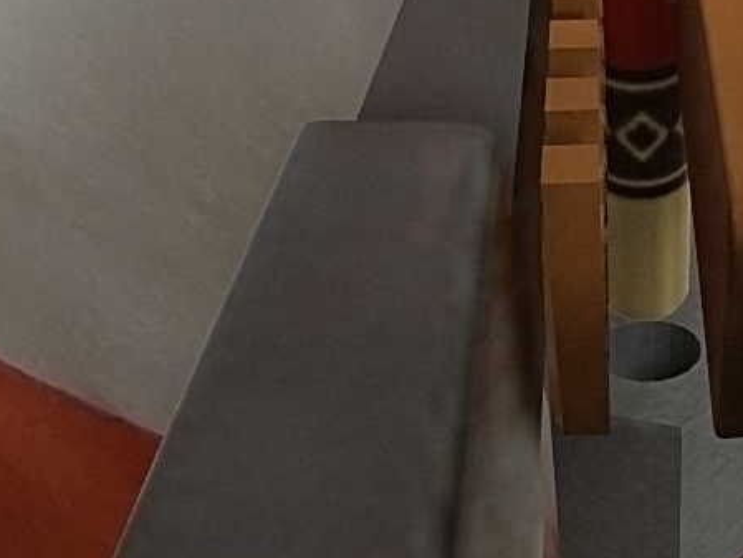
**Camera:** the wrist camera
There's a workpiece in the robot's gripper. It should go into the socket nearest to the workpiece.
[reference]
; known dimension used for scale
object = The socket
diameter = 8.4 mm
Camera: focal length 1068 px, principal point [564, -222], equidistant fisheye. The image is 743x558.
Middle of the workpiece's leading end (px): [643, 295]
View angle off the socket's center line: 52°
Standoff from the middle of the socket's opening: 8 mm
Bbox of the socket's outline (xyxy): [596, 320, 701, 381]
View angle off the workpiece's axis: 45°
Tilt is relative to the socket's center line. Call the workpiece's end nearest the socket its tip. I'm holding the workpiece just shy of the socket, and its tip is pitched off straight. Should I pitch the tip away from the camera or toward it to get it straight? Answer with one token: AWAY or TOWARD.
TOWARD
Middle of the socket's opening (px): [648, 350]
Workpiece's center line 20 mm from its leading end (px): [640, 80]
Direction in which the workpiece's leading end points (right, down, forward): [0.05, 0.95, 0.30]
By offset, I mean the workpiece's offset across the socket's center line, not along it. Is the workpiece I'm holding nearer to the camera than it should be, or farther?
It's nearer than it should be.
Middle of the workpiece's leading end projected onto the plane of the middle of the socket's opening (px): [645, 374]
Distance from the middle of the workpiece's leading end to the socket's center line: 3 mm
